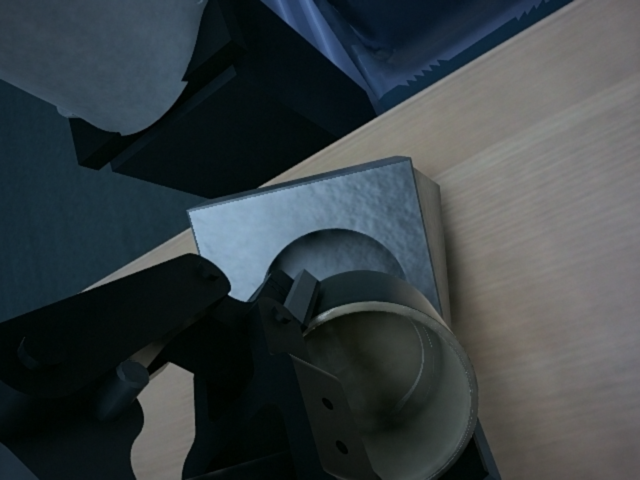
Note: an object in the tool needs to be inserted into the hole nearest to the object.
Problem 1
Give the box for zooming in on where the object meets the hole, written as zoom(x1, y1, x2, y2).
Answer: zoom(220, 110, 590, 480)
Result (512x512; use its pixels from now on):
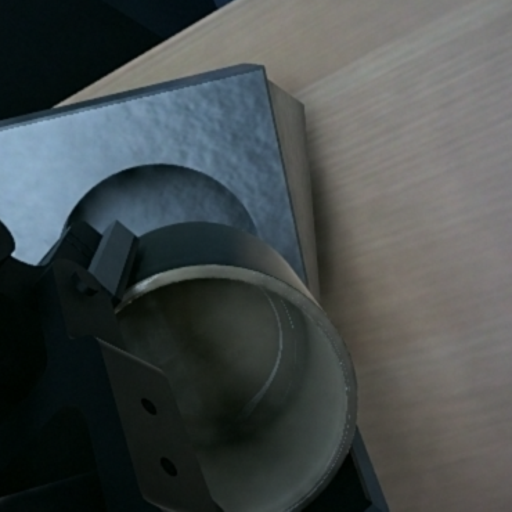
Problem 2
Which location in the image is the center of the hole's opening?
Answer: (159, 265)
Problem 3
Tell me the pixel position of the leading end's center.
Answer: (196, 331)
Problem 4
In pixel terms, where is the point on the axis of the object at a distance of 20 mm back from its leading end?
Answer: (202, 366)
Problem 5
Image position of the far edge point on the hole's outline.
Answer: (171, 362)
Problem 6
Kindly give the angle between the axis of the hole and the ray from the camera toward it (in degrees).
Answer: 16.9
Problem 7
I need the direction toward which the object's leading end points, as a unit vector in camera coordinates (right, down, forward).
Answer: [0.01, -0.17, 0.98]
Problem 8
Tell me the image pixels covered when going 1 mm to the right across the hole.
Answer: 3.5
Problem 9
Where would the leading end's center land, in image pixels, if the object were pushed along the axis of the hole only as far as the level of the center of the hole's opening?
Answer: (188, 290)
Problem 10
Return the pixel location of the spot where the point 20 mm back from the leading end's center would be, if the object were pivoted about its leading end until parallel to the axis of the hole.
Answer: (202, 366)
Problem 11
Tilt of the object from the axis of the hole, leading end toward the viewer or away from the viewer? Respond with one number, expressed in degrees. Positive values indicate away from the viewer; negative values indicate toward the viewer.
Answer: 0.2
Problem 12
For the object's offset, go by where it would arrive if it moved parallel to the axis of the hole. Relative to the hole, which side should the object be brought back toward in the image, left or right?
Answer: Left
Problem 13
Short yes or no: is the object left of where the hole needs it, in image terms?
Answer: No
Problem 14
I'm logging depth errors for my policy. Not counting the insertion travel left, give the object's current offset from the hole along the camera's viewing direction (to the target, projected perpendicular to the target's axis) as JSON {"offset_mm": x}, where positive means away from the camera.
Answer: {"offset_mm": 8}
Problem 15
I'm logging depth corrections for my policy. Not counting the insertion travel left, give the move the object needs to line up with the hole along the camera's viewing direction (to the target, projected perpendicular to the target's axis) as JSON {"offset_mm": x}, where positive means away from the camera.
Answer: {"offset_mm": -8}
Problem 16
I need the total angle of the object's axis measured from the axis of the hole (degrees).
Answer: 0.2
